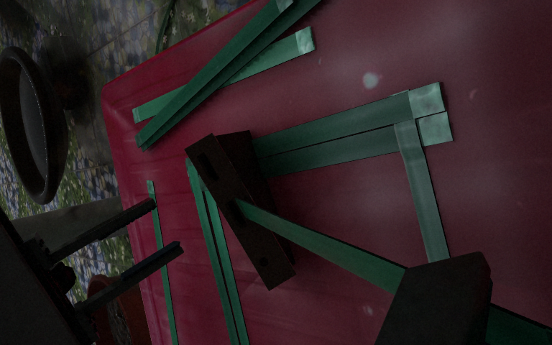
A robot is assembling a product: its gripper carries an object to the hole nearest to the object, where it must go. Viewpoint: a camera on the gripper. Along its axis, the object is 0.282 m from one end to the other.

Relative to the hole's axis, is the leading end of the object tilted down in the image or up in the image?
Up
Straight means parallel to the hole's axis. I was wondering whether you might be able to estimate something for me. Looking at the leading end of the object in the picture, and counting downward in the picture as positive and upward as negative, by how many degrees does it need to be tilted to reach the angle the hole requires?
+2.2°
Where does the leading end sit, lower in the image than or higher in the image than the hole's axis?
Higher
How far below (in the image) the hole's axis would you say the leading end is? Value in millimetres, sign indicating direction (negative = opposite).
-5.0
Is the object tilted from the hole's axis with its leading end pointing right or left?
Left
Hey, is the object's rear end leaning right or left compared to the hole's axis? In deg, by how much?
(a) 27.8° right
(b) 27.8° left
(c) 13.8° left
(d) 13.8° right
d
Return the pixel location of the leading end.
[240, 208]
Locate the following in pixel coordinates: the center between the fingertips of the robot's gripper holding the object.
[469, 314]
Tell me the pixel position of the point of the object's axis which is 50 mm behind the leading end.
[260, 217]
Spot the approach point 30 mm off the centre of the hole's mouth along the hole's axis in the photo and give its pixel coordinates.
[234, 219]
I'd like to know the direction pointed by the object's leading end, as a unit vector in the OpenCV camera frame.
[-0.29, -0.05, 0.96]
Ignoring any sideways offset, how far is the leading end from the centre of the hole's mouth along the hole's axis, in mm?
Can't tell exactly from nearly end-on: roughly 0 to 20 mm. A look from the side would help.
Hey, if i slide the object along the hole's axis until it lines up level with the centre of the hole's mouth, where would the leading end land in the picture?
[240, 207]
